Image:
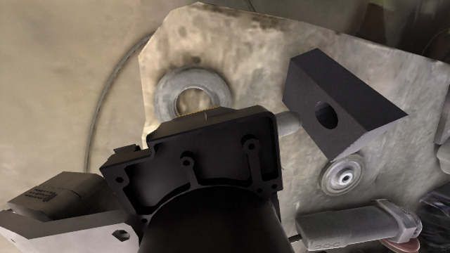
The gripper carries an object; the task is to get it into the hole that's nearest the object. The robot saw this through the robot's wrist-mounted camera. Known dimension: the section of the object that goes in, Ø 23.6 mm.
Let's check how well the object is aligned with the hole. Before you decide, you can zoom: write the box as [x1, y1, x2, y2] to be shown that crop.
[260, 50, 360, 150]
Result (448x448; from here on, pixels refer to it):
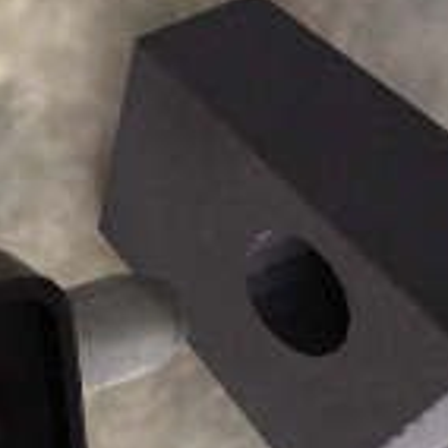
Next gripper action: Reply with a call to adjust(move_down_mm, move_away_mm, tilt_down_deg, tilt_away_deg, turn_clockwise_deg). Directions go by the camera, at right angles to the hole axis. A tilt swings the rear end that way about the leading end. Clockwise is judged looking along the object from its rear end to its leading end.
adjust(7.2, -7.7, 4, 8, 0)
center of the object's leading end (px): (160, 313)
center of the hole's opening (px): (292, 294)
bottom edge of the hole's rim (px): (325, 357)
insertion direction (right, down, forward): [0.93, -0.38, 0.03]
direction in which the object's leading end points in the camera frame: [0.95, -0.29, 0.15]
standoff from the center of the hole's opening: 24.2 mm
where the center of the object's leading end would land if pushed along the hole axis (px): (256, 274)
